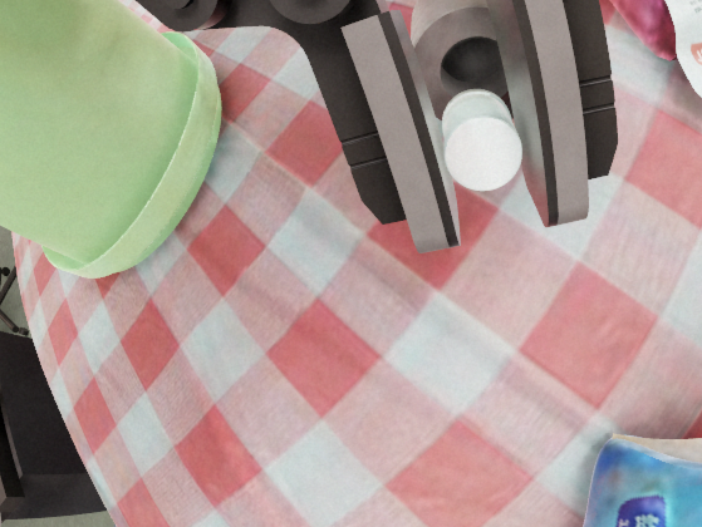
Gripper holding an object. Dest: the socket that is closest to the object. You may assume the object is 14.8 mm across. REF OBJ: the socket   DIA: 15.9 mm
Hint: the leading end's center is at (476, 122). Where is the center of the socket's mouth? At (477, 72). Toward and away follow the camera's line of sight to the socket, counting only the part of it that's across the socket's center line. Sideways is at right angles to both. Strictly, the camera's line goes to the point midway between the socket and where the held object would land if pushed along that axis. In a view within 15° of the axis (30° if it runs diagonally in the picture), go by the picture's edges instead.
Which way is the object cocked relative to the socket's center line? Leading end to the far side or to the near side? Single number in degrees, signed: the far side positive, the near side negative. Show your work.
Leading end at (476, 122)
10 mm back along its center line: (480, 138)
If it were straight, that would be at (481, 150)
The difference has a component of 11.5 px to the near side
At about 4.28 px/mm, that's 11.5 / 4.28 = 2.7 mm
Its tail end leans asin(2.7 / 10) = 16° that way, so its leading end points to the far side
Answer: 16

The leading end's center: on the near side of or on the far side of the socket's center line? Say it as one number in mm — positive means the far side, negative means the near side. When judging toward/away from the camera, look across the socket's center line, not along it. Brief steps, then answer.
Leading end at (476, 122), socket at (477, 72)
Gap along the axis ≈ 4.0 mm
Pushed straight in, it lands at (474, 113)
Its miss has a component of 38.9 px to the far side
Scale that way ≈ 4.12 px/mm
Offset = 38.9 / 4.12 = 9.4 mm
Answer: 9.4

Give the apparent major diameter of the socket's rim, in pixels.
75 px

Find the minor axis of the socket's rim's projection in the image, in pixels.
69 px

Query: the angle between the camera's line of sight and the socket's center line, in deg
26 degrees

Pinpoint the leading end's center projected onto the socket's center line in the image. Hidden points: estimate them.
(480, 81)
